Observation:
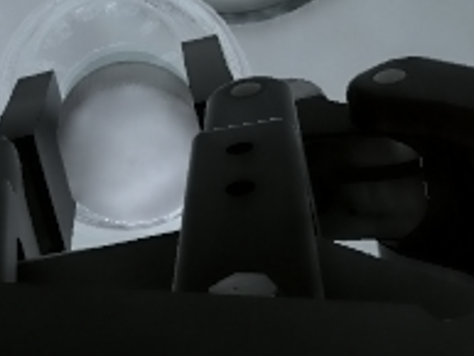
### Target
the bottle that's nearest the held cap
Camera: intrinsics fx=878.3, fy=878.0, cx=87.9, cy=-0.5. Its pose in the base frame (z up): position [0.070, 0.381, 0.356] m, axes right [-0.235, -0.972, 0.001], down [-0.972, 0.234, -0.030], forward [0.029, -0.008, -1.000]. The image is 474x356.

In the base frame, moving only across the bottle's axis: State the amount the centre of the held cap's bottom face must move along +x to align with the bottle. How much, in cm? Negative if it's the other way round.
0.03
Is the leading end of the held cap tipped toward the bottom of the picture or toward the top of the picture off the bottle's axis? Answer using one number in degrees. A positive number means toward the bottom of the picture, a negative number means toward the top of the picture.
-17
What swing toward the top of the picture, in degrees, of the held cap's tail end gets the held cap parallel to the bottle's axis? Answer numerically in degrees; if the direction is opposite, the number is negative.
17
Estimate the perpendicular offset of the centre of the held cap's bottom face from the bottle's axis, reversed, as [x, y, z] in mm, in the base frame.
[0.3, -0.3, 0.0]
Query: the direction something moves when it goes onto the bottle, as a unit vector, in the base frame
[0.00, 0.00, -1.00]
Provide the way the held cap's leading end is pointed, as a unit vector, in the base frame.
[0.28, -0.10, -0.95]
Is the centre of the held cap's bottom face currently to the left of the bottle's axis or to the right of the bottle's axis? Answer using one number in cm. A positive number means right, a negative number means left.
-0.02
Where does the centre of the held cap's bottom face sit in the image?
[131, 130]
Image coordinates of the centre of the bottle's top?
[129, 122]
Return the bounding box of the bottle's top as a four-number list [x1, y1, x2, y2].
[58, 50, 201, 194]
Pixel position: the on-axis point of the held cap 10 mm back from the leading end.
[132, 154]
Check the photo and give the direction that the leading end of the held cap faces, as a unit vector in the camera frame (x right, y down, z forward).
[0.03, -0.27, 0.96]
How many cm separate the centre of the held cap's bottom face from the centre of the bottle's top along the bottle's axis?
Hard to tell when looking along the axis: about 0.50 to 2.40 cm. A look from the side would settle it.
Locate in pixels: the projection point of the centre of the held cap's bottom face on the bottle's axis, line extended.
[132, 128]
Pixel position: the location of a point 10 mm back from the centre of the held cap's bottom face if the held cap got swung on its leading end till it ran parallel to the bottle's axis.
[134, 137]
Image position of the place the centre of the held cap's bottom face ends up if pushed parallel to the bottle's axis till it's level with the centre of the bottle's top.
[128, 124]
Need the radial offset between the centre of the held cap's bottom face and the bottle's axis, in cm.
0.04
